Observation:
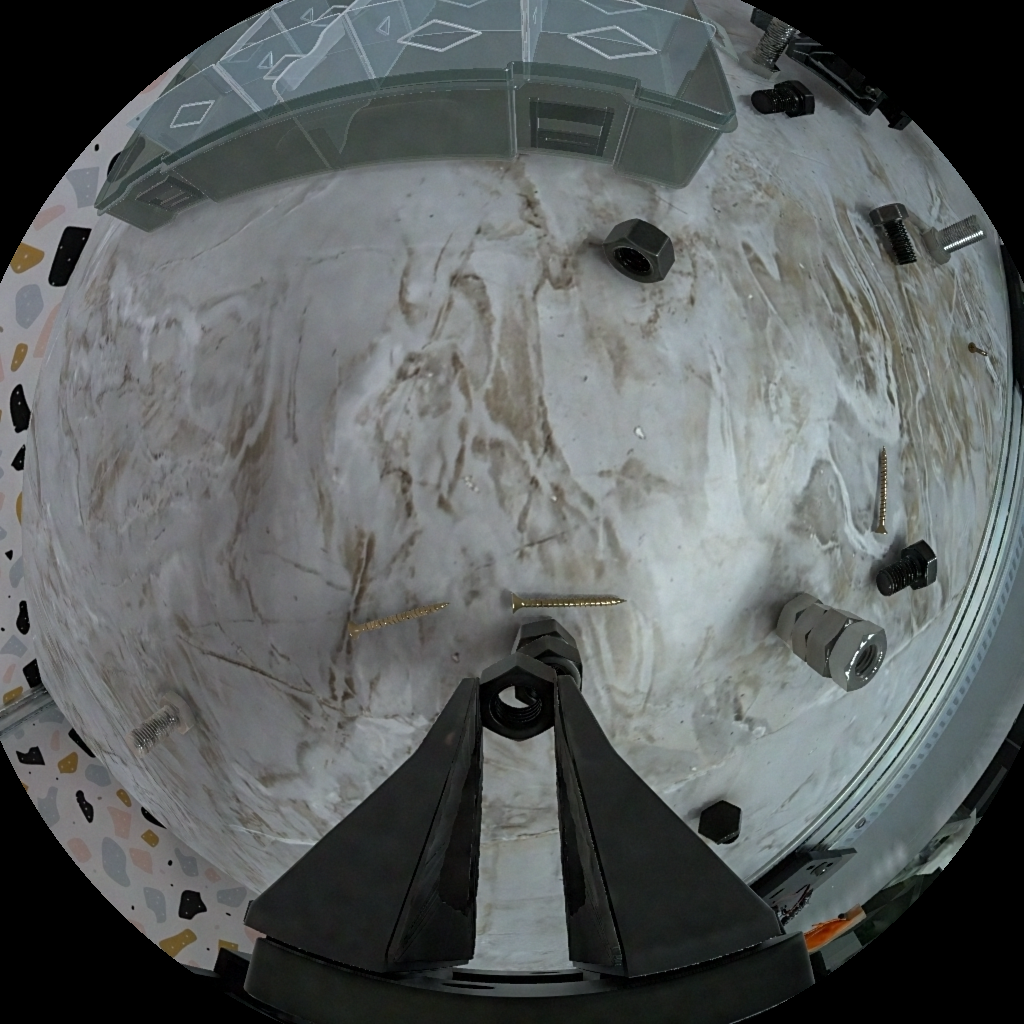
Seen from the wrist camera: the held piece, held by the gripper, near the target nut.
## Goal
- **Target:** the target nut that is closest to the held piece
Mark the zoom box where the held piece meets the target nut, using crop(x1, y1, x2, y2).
crop(410, 600, 660, 850)
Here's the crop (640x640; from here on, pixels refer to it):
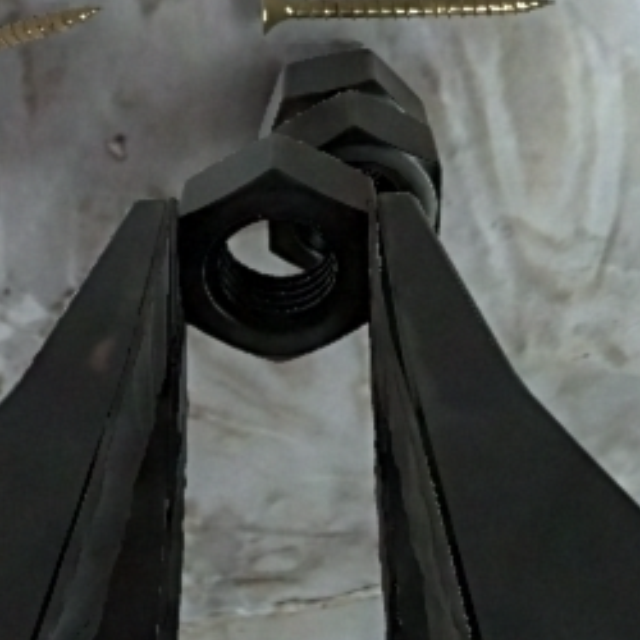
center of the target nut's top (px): (354, 215)
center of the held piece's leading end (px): (279, 225)
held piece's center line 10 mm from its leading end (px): (277, 266)
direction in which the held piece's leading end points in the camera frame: [0.04, -0.01, 1.00]
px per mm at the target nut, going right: 8.4
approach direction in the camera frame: [0.04, -0.13, 0.99]
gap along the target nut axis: 6 mm
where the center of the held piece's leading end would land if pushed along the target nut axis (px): (280, 198)
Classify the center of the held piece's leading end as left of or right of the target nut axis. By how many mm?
left, 9 mm
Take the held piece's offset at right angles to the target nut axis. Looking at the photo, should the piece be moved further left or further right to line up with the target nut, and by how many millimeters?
Further right, 9 mm
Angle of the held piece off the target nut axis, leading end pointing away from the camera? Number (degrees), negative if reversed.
7
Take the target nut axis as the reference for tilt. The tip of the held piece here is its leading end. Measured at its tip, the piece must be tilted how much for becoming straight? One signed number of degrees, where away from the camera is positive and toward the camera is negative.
-7°
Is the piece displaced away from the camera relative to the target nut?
No
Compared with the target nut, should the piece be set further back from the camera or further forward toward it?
Further back
